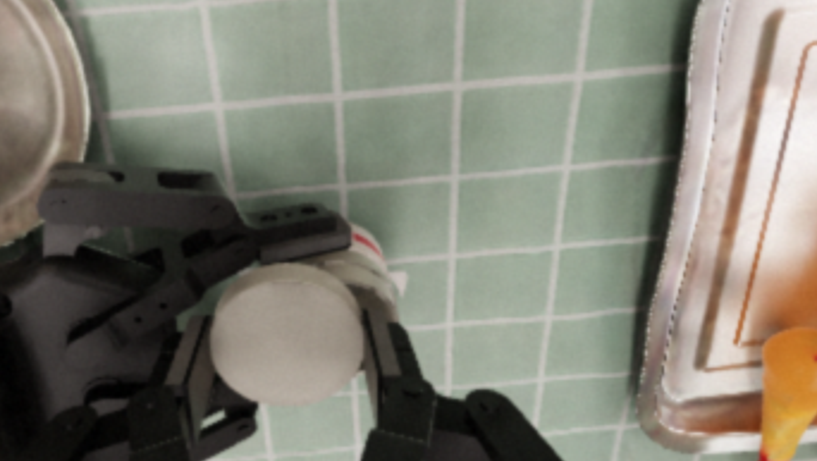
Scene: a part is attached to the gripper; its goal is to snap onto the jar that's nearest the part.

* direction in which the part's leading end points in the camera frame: [-0.01, -0.36, 0.93]
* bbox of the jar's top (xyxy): [275, 279, 399, 379]
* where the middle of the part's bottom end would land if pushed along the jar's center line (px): (287, 323)

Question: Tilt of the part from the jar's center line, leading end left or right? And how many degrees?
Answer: right, 1°
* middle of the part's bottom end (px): (287, 326)

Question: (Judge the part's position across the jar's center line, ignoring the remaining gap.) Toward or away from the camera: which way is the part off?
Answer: Toward the camera

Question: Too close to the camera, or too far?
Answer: Too close.
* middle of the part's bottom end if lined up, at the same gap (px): (338, 335)

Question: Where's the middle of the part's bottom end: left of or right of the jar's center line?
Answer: left

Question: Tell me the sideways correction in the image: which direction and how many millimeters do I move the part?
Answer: Right, 18.0 mm
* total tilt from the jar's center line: 2°
